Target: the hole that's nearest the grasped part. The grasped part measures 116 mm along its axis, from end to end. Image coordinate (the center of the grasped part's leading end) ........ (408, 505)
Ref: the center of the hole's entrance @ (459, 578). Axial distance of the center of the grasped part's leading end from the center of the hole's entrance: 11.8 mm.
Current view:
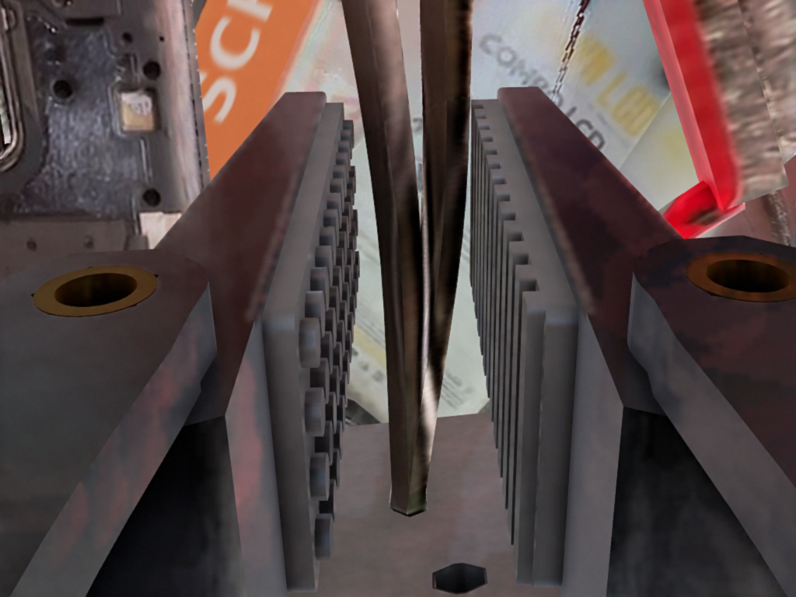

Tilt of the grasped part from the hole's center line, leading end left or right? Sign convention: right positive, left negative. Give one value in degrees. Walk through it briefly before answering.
Leading end at (408, 505)
50 mm back along its center line: (415, 146)
If it were straight, that would be at (360, 133)
The difference has a component of 52.5 px right
At about 8.72 px/mm, that's 52.5 / 8.72 = 6.0 mm
Its back end leans asin(6.0 / 50) = 7° that way, so its leading end points left
Answer: -7

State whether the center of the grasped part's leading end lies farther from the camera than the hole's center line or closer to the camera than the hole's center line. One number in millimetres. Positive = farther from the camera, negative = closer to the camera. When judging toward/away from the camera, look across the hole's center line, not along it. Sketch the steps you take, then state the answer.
Leading end at (408, 505), hole at (459, 578)
Gap along the axis ≈ 11.8 mm
Pushed straight in, it lands at (417, 580)
Its miss has a component of 2.9 px farther from the camera
Scale that way ≈ 4.25 px/mm
Offset = 2.9 / 4.25 = 0.7 mm
Answer: 0.7

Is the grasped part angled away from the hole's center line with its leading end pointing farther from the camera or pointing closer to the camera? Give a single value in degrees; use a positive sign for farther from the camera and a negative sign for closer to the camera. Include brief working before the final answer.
If it were straight, the grasped part would be seen about 60° from end-on
It's seen about 51° from end-on
Its back end leans 60 - 51 = 9° closer to the camera, so its leading end points farther from the camera
Answer: 9

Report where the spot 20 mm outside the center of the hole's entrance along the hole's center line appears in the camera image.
(444, 447)
